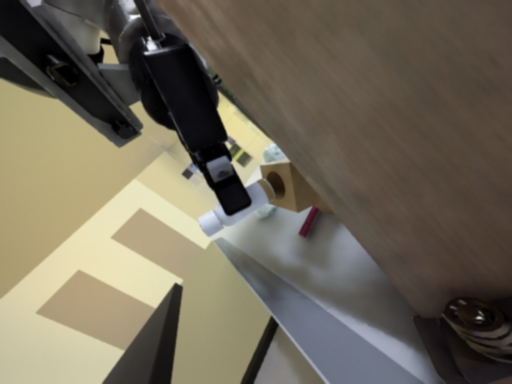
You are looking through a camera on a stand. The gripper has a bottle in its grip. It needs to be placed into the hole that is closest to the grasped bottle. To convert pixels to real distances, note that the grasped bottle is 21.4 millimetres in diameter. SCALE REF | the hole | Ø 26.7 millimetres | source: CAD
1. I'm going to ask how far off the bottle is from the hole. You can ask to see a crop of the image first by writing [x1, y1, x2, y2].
[180, 120, 340, 280]
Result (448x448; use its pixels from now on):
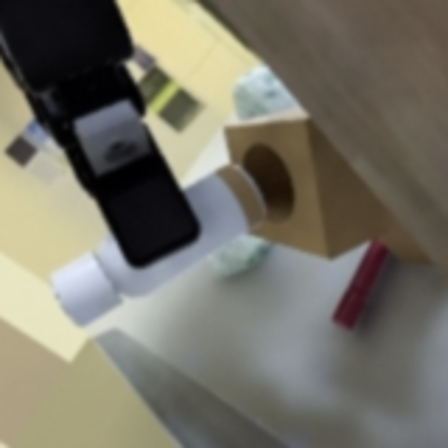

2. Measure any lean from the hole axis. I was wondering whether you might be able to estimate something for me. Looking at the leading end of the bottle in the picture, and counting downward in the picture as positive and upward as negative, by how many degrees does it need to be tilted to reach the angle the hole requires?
+11°

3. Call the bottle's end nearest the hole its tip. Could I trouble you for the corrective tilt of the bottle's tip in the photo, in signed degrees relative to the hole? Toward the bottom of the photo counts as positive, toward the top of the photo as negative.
+11°

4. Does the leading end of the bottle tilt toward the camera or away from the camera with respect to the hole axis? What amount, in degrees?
12 degrees toward

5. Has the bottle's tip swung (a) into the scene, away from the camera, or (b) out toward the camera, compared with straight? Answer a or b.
b

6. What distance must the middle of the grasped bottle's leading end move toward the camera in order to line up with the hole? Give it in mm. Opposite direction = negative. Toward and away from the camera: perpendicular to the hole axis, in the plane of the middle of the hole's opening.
0

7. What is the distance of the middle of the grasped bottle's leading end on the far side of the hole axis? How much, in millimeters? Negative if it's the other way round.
0

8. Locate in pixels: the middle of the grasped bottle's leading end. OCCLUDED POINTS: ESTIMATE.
(248, 191)

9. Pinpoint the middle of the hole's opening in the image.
(266, 184)

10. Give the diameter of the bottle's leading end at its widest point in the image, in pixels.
66

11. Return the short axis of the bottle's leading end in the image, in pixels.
21

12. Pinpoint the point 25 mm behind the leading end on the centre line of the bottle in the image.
(180, 232)

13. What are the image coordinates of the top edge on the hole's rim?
(252, 144)

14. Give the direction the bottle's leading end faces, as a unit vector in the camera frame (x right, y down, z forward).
[0.84, -0.50, 0.23]

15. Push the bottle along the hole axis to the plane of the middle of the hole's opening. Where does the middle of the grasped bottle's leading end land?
(266, 184)

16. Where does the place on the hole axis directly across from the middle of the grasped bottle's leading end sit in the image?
(248, 190)
